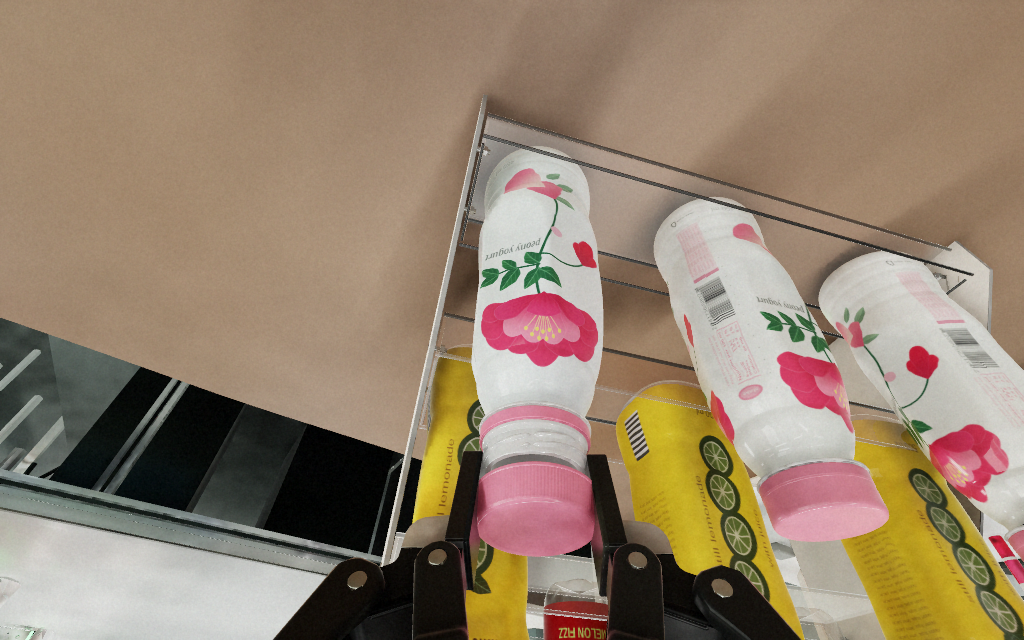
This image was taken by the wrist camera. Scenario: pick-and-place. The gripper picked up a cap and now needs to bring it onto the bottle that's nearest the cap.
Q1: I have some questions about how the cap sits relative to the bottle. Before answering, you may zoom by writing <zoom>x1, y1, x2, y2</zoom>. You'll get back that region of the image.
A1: <zoom>440, 360, 650, 570</zoom>
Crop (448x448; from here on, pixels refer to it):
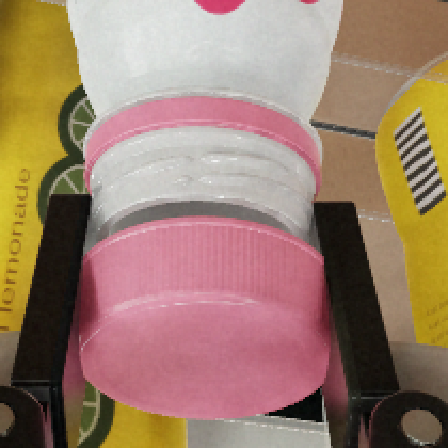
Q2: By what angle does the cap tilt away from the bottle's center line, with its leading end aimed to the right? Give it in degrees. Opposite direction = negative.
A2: -1
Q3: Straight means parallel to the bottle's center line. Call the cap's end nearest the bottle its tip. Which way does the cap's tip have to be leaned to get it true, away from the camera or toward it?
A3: Toward
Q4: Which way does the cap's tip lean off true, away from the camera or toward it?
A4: Away
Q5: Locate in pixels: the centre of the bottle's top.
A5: (201, 246)
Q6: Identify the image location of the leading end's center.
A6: (203, 289)
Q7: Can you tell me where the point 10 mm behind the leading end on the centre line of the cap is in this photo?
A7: (204, 352)
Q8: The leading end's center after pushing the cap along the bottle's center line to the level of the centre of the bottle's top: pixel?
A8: (203, 246)
